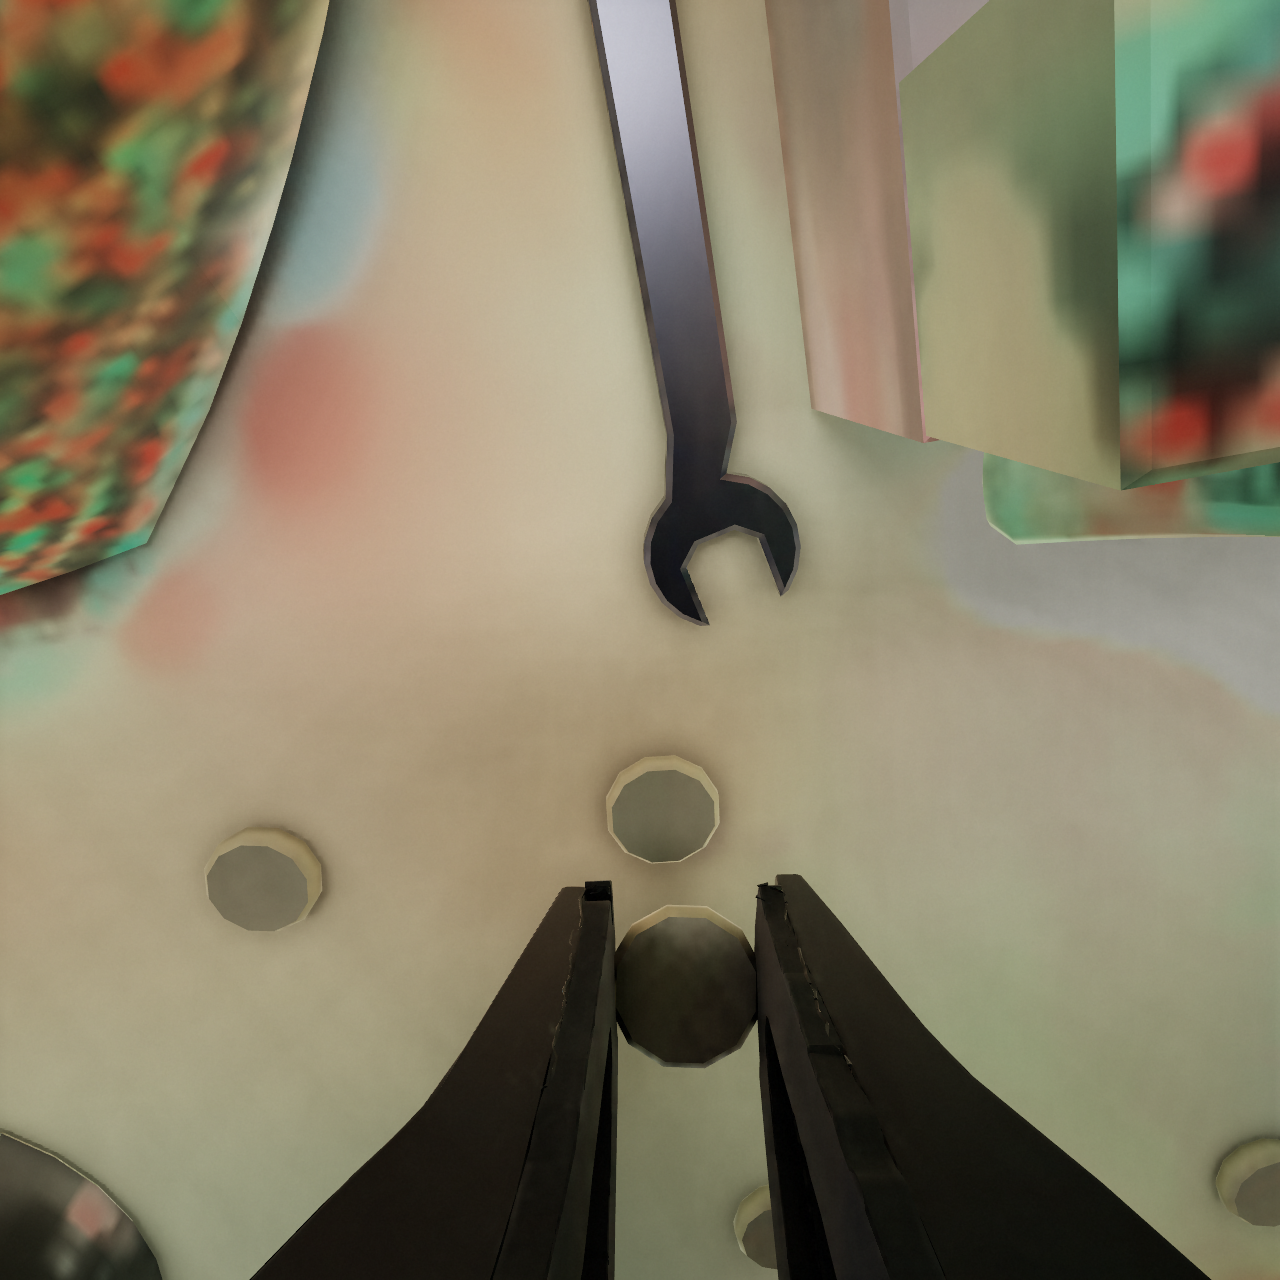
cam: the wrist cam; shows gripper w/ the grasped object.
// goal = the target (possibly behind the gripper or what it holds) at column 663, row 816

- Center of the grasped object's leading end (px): (684, 979)
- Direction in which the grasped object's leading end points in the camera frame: [0.02, 0.13, 0.99]
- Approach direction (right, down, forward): [-0.03, -0.30, 0.95]
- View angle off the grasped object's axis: 13 degrees
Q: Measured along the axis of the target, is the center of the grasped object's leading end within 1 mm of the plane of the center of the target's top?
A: No
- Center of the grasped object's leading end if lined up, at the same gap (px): (680, 963)
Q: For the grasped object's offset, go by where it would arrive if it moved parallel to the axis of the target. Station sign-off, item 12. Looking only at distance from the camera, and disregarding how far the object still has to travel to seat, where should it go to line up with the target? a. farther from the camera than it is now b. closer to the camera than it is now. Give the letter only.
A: b
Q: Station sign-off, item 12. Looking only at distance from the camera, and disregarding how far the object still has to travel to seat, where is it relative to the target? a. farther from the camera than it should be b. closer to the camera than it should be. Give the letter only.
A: a
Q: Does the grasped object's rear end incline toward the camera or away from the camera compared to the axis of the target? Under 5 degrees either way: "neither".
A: Toward
